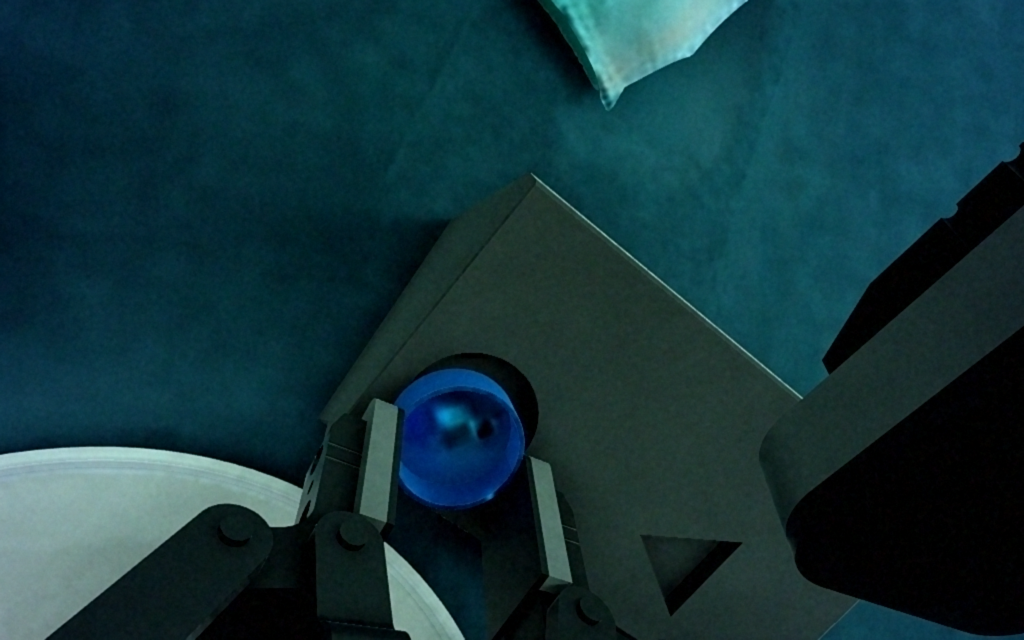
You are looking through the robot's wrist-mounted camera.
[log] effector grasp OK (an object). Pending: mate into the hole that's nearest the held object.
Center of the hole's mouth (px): (469, 417)
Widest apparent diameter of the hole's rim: 140 px
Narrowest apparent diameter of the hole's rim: 125 px
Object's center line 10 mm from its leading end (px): (457, 448)
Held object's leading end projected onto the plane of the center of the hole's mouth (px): (451, 423)
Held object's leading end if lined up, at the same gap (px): (470, 422)
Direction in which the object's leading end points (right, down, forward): [-0.20, -0.29, 0.94]
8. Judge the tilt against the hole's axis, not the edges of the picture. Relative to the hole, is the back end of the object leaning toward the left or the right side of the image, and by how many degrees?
Toward the right side, 5 degrees
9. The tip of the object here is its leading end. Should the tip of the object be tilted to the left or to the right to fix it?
The tip should be tilted to the right.
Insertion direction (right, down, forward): [-0.12, -0.32, 0.94]
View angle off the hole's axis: 26°
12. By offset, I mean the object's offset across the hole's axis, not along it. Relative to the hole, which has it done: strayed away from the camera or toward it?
away
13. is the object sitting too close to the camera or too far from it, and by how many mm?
too far from the camera, 0.9 mm
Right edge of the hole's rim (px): (538, 408)
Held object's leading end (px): (451, 428)
